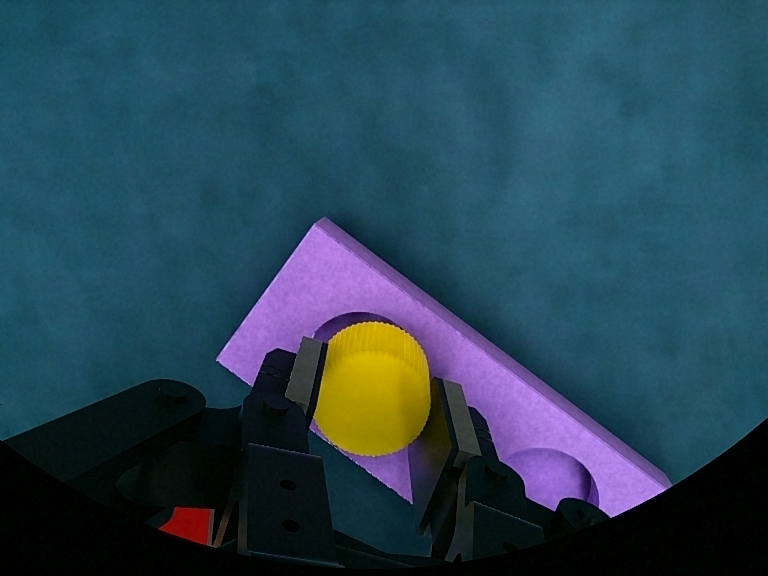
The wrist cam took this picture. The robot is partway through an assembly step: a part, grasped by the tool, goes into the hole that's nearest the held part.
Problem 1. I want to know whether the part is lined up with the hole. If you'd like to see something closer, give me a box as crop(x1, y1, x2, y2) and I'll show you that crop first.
crop(250, 210, 540, 500)
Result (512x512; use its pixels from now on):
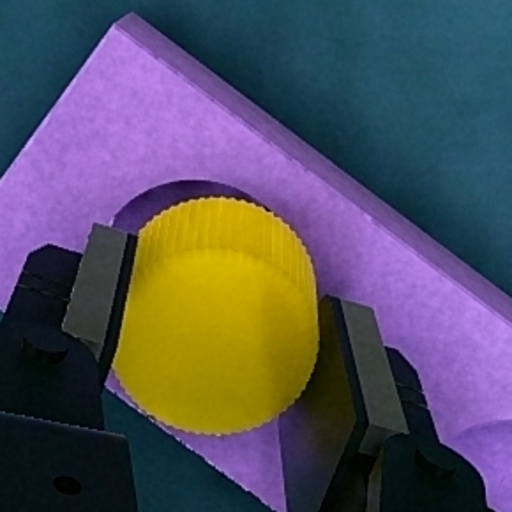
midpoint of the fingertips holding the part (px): (209, 342)
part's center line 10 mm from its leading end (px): (214, 318)
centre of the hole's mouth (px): (196, 281)
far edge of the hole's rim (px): (164, 374)
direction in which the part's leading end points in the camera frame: [0.02, -0.34, 0.94]
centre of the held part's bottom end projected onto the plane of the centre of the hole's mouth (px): (219, 279)
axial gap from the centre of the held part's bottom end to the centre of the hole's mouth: 3 mm

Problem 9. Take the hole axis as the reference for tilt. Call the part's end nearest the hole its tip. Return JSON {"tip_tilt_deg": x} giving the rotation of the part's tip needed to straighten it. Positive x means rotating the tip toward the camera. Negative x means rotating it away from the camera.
{"tip_tilt_deg": -6}

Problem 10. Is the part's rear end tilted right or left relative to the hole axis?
right

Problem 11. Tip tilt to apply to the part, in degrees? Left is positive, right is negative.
-6°

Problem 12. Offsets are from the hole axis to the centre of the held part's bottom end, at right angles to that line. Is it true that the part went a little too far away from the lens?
No

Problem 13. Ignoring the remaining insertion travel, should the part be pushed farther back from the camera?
Yes.
